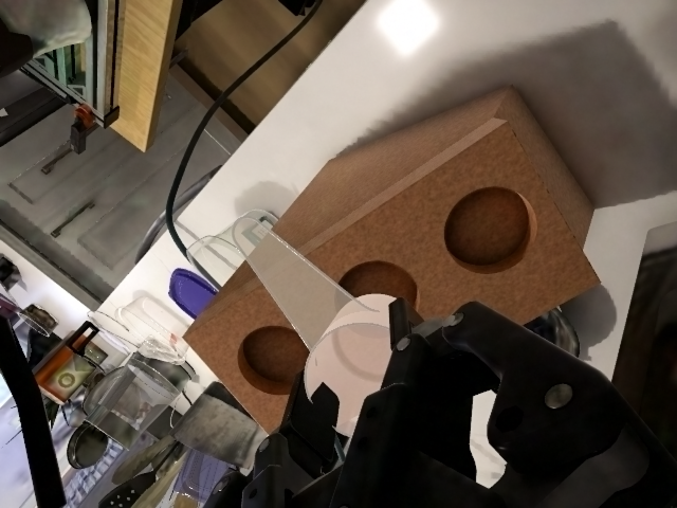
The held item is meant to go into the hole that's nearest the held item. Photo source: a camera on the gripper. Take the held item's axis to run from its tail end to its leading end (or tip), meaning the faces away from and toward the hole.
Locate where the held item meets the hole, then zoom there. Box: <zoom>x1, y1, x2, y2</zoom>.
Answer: <zoom>290, 200, 510, 420</zoom>
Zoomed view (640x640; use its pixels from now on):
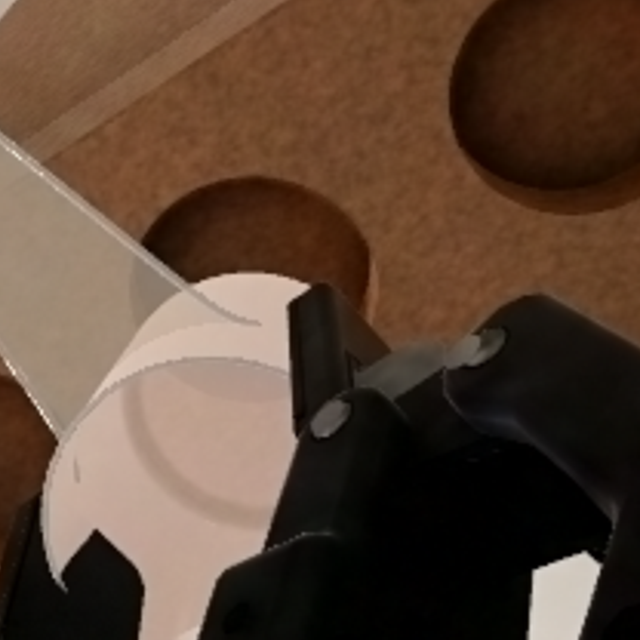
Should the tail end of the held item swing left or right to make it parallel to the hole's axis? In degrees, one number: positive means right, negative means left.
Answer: 6
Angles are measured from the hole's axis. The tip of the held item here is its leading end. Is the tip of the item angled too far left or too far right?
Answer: Too far right
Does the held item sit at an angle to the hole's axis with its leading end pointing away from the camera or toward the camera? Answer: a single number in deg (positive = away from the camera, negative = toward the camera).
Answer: 8
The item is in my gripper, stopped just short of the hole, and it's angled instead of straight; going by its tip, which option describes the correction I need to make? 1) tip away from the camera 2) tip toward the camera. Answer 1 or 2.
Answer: 2
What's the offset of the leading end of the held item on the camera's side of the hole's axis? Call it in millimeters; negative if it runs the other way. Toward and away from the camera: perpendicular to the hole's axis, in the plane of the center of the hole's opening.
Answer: -2.2
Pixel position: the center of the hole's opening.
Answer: (252, 292)
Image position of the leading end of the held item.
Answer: (256, 397)
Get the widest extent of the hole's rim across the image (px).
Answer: 248 px
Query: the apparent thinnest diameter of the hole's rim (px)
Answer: 224 px
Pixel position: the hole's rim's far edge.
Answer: (257, 402)
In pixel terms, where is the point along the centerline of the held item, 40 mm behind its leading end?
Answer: (227, 505)
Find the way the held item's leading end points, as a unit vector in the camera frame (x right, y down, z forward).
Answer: [0.18, -0.19, 0.97]
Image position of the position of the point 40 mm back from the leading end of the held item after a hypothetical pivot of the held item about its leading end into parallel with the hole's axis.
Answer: (262, 543)
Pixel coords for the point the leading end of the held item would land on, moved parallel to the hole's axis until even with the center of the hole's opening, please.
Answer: (251, 303)
